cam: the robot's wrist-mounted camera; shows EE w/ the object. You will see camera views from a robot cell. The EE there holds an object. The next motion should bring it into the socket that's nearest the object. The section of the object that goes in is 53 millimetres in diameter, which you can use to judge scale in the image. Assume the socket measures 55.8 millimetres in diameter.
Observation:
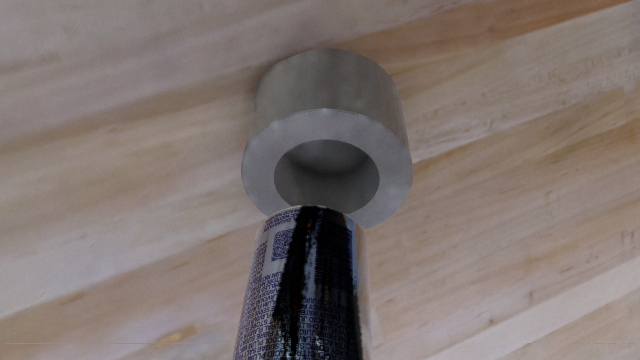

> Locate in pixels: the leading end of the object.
(312, 236)
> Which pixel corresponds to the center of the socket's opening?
(326, 181)
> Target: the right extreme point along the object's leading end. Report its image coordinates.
(359, 238)
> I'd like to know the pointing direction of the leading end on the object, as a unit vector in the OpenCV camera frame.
[0.04, -0.67, 0.74]
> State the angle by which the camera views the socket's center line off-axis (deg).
43°
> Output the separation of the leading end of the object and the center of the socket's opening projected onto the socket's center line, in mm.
32.0 mm
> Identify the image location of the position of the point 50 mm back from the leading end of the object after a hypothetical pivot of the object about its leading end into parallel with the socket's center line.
(305, 333)
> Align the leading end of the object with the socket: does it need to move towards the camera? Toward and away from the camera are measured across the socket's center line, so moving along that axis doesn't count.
yes
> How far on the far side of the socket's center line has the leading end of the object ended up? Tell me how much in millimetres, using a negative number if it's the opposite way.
6.7
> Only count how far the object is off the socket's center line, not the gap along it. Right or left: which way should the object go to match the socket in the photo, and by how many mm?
Right, 5.6 mm
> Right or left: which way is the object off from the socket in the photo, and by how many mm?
Left, 5.6 mm
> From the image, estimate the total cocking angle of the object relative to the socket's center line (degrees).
1°
